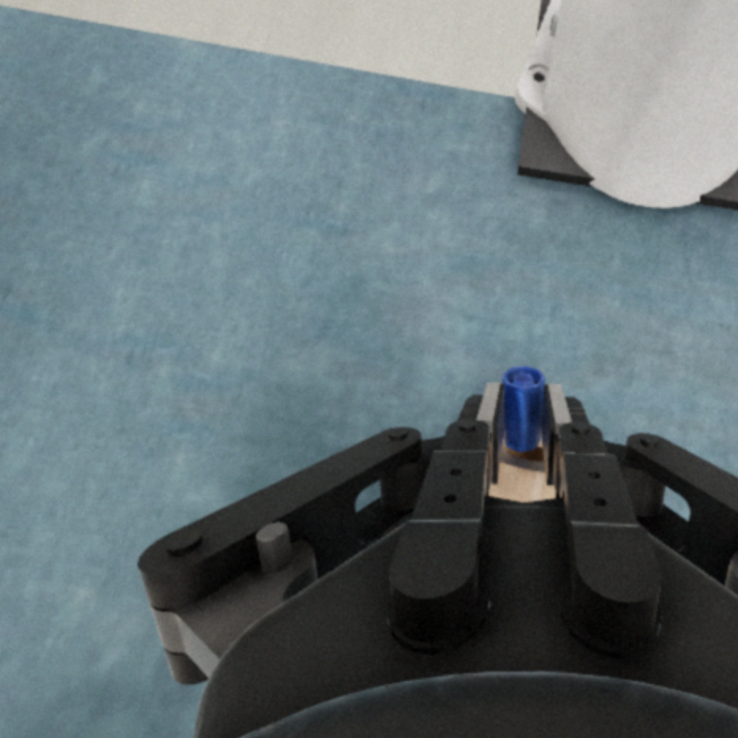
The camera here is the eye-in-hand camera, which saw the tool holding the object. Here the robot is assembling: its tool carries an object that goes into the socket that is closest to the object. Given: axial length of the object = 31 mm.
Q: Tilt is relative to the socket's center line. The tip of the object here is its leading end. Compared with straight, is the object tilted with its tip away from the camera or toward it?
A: It's tilted with its tip away from the camera.

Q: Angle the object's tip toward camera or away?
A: toward

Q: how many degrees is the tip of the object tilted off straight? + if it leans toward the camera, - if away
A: -26°

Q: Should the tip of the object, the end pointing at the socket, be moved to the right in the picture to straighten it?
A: No

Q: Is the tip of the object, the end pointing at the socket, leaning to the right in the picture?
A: Yes

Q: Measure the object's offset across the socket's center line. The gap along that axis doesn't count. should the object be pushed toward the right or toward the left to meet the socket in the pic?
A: toward the right

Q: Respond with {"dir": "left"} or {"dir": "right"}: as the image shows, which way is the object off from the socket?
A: {"dir": "left"}
